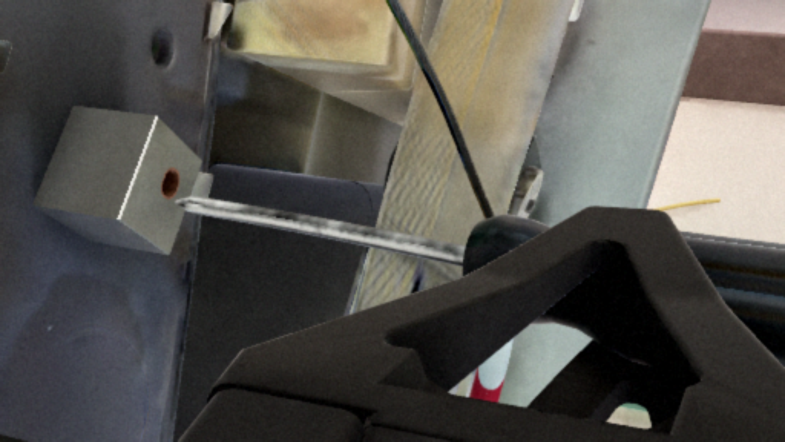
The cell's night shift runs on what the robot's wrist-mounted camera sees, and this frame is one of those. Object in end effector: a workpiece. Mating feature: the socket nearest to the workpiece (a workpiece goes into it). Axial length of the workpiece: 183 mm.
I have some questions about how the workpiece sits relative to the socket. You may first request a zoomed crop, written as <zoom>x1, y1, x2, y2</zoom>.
<zoom>120, 120, 280, 280</zoom>
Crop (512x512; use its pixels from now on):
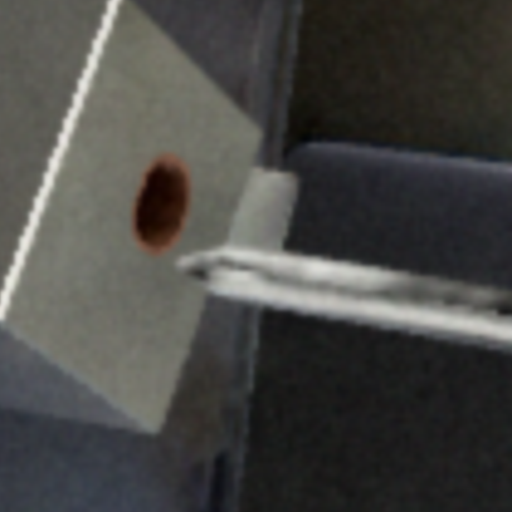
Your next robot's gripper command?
Swing the workpiece's tail end 14.8° farther from the camera, pivoting on its leading end. Move the workpiece 4.4 mm up in the image. Then push it straight in.
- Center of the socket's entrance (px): (162, 204)
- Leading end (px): (180, 263)
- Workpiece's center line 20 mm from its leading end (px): (362, 293)
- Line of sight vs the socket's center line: 57.4°
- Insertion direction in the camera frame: [-0.95, -0.14, 0.29]
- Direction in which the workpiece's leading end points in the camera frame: [-0.84, -0.13, 0.53]
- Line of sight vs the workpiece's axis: 43.2°
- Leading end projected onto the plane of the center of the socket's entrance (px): (149, 258)
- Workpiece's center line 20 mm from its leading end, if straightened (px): (400, 298)
